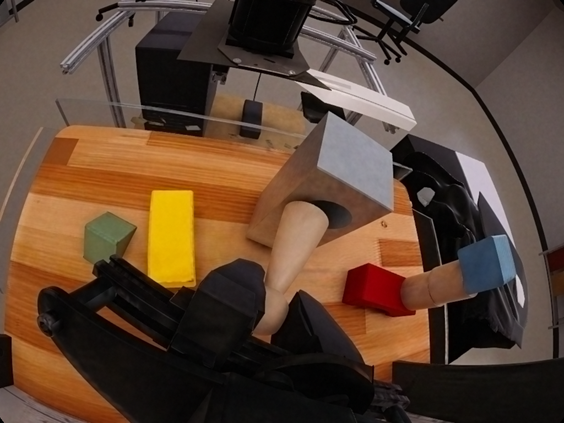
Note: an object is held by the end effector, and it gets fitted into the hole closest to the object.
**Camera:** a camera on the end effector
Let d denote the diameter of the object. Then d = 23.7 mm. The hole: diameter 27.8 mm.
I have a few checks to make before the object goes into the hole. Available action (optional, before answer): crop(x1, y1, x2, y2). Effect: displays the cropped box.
crop(200, 120, 440, 360)
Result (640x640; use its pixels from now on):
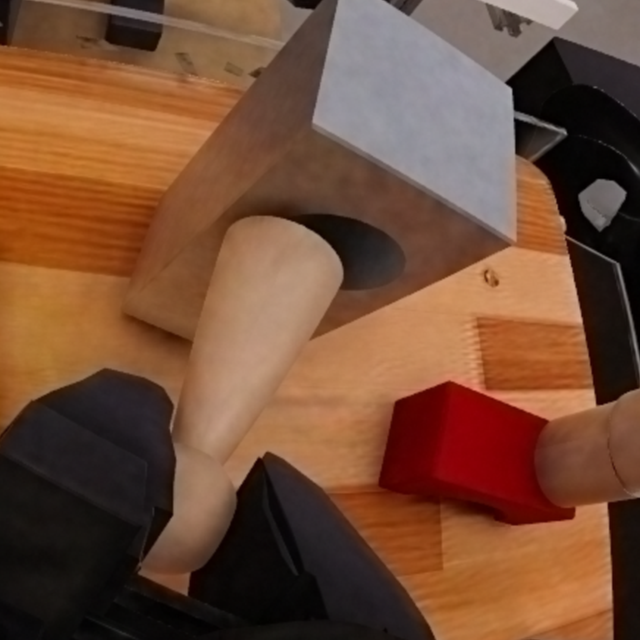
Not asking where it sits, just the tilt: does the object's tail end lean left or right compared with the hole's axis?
Left
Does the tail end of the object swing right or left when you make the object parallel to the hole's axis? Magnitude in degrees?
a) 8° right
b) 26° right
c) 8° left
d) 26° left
a
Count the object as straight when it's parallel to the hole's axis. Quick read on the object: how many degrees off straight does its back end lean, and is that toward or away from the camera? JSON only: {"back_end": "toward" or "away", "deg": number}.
{"back_end": "toward", "deg": 8}
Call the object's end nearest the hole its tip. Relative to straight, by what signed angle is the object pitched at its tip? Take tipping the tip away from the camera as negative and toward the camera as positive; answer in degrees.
-8°
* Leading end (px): [282, 260]
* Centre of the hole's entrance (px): [334, 255]
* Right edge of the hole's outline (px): [403, 270]
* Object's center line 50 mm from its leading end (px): [172, 504]
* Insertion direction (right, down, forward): [0.25, -0.84, 0.48]
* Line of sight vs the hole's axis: 60°
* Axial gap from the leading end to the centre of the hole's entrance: 4.0 mm
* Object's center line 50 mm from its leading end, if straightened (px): [216, 525]
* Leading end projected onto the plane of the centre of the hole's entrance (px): [287, 242]
